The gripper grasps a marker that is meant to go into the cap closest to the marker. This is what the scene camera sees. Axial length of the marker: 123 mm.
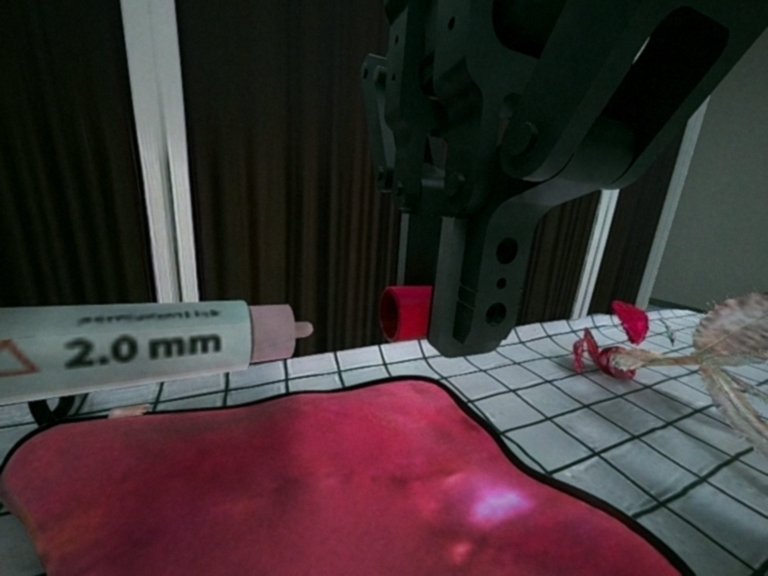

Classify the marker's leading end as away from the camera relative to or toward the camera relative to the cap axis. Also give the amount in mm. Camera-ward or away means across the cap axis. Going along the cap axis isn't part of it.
toward, 5 mm
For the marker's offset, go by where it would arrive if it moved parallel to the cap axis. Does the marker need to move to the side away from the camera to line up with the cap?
Yes
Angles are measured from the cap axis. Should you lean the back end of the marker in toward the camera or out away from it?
away
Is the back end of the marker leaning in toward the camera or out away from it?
toward
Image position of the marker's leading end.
(312, 328)
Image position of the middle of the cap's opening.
(388, 314)
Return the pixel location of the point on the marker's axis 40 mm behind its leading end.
(93, 347)
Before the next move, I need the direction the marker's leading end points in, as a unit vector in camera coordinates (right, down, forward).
[0.84, -0.01, 0.54]
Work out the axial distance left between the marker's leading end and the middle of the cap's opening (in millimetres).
23 mm
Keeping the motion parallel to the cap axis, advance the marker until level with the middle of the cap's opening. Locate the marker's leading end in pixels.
(396, 321)
